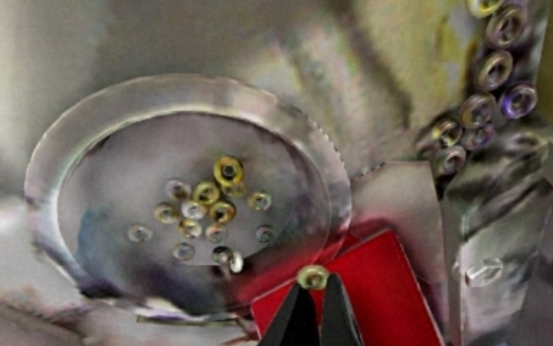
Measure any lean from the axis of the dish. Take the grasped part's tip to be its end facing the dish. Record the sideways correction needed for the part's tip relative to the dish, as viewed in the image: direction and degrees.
Left, 13°
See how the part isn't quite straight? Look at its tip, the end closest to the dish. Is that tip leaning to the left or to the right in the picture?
Right
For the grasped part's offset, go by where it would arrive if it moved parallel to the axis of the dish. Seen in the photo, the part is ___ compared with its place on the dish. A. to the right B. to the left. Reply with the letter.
A
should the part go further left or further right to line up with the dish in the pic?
further left
